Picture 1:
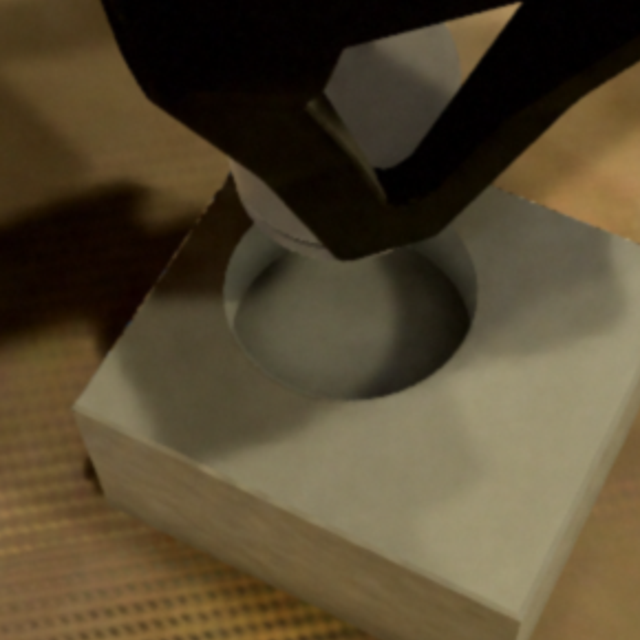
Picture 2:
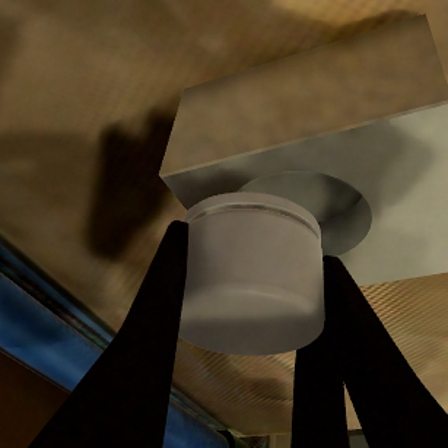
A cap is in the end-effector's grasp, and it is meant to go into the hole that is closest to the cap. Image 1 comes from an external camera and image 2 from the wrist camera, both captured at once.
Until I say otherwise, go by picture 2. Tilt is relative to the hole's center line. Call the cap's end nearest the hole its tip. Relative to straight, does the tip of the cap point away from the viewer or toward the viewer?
toward
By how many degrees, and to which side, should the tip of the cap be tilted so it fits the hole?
2° to the right
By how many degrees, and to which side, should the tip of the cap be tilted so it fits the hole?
2° to the right
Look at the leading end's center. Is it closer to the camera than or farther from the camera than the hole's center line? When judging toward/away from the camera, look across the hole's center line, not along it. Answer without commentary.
closer
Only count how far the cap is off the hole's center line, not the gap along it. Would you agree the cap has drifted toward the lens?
Yes
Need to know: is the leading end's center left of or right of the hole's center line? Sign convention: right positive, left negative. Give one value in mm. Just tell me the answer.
-10.9
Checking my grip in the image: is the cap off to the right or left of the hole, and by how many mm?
Left, 10.9 mm
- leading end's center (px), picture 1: (345, 163)
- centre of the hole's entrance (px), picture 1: (350, 288)
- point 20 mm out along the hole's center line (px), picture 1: (348, 204)
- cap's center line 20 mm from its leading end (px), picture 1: (336, 76)
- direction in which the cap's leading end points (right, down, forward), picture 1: [0.09, 0.40, 0.91]
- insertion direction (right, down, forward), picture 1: [0.04, 0.47, 0.88]
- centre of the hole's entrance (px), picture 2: (298, 220)
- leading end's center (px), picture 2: (250, 232)
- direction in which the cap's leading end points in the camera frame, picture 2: [0.04, -0.73, 0.68]
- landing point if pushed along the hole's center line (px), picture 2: (254, 196)
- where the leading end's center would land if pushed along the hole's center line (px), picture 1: (347, 208)
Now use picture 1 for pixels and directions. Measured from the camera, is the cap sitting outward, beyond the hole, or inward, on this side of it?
Outward
